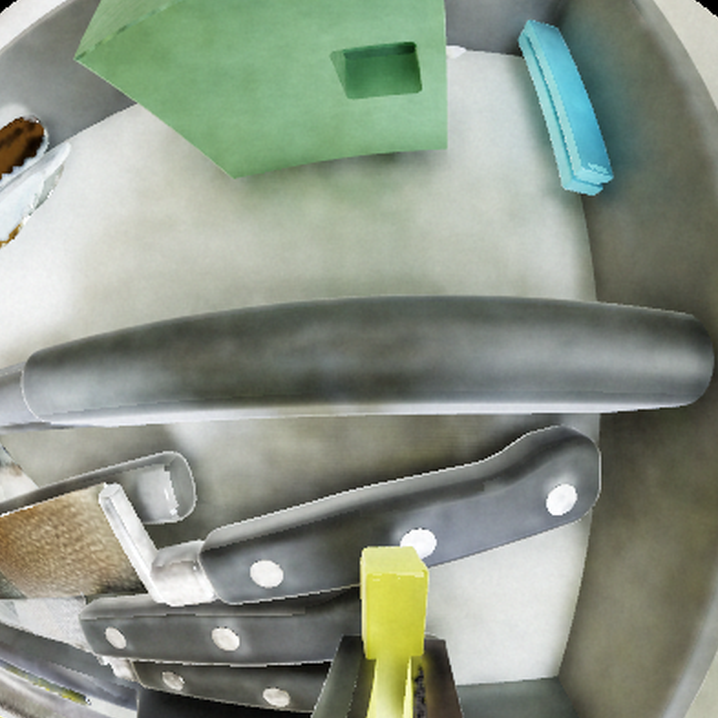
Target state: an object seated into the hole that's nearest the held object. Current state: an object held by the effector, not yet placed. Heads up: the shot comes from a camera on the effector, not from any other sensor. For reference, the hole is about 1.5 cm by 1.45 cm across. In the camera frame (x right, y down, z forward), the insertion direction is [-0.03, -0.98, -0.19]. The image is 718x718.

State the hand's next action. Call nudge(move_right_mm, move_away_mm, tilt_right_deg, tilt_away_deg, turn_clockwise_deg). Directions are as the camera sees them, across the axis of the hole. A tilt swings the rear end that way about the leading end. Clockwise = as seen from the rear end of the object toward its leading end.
nudge(0.9, 1.5, 1, -1, -15)
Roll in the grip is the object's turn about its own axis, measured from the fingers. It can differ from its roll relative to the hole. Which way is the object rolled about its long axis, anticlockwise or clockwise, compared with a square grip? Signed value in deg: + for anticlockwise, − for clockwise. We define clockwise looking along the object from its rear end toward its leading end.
-11
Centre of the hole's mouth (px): (378, 72)
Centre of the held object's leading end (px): (393, 558)
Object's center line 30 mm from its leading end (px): (388, 694)
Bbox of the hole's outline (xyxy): [327, 41, 422, 100]
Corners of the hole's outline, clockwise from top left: (327, 52), (416, 41), (422, 93), (347, 100)
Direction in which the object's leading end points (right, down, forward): [-0.01, -0.98, -0.21]
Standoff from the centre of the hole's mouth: 84 mm
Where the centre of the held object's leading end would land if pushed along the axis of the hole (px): (373, 67)
